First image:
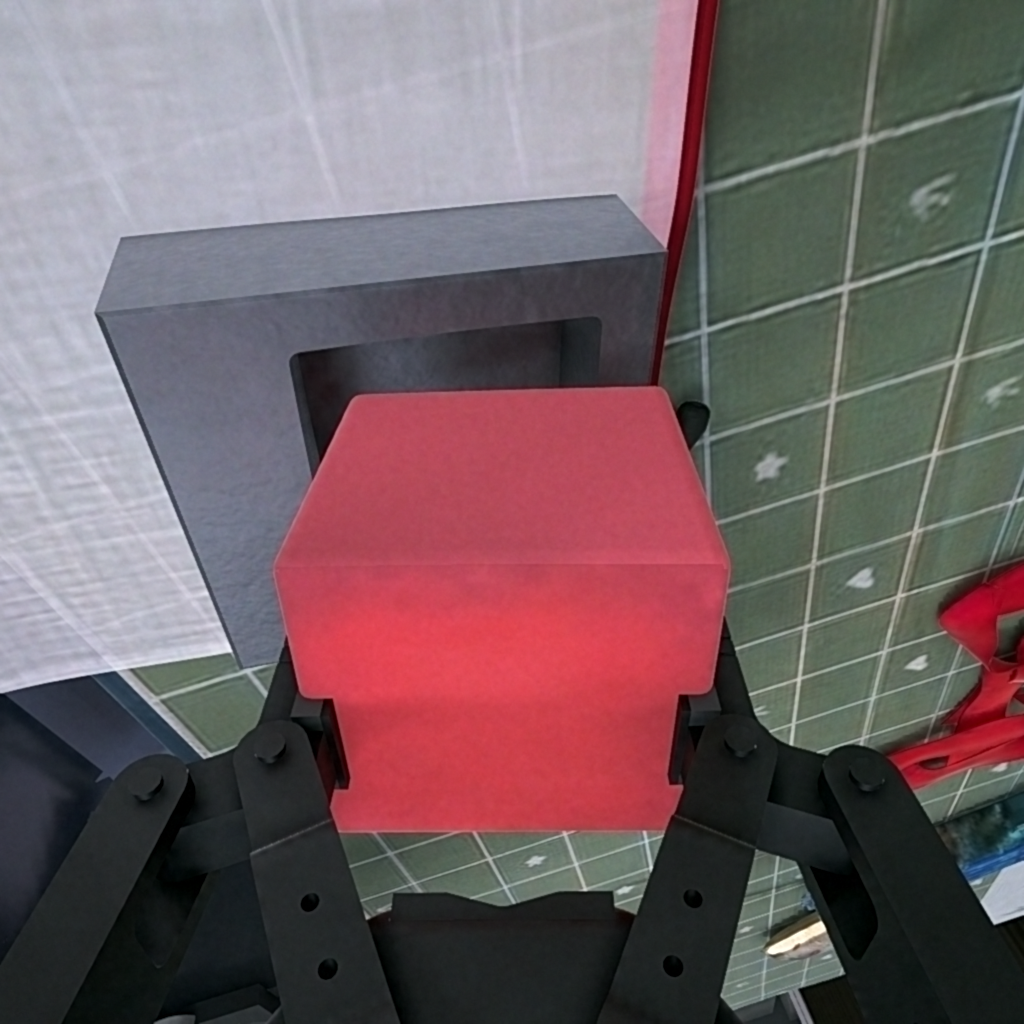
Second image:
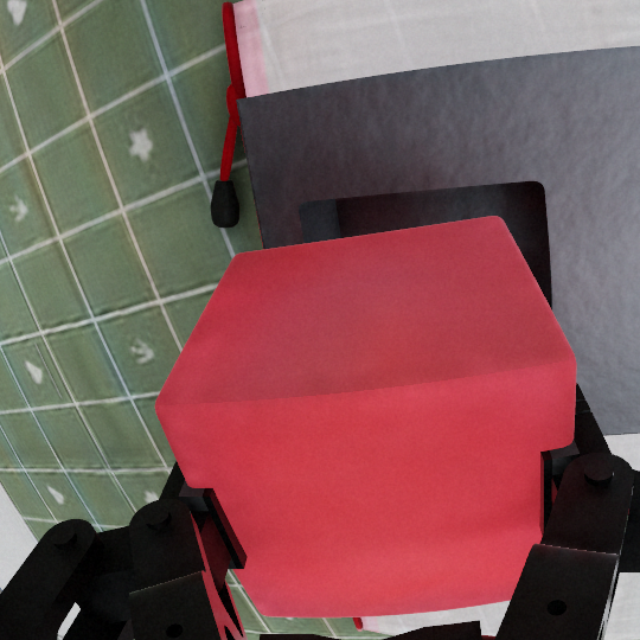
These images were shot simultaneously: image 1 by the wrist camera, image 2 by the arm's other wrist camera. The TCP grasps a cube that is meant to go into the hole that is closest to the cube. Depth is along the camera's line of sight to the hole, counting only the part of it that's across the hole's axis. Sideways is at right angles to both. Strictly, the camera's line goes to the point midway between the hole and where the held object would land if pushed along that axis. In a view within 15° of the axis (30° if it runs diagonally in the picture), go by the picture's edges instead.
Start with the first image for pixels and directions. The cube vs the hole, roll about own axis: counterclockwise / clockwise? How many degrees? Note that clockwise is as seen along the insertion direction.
0°

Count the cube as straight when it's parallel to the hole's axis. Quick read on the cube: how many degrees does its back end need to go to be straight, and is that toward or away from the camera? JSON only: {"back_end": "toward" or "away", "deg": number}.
{"back_end": "away", "deg": 11}

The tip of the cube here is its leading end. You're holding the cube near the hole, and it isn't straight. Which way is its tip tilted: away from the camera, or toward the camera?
away

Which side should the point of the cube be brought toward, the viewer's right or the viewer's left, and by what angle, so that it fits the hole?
The viewer's left, 11°

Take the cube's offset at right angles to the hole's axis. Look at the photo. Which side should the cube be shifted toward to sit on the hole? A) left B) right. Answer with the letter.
A

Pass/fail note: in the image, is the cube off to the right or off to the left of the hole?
Off to the right
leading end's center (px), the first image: (508, 513)
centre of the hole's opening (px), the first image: (456, 456)
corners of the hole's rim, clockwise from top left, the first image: (281, 352), (603, 313), (585, 533), (334, 576)
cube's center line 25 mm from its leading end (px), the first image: (507, 576)
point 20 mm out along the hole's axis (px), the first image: (470, 504)
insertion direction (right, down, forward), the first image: [-0.23, -0.66, 0.72]
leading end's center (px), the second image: (384, 344)
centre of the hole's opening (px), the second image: (429, 307)
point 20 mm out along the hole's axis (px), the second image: (417, 334)
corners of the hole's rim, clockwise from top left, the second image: (296, 202), (544, 179), (555, 405), (335, 407)
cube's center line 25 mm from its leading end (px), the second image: (384, 399)
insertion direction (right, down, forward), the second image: [0.26, -0.27, 0.93]
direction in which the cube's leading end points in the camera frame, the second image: [0.02, -0.38, 0.93]
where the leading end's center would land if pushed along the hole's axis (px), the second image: (403, 309)
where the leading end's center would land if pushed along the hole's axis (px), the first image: (487, 451)

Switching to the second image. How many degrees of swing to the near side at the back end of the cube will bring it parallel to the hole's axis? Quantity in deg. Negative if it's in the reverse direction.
0
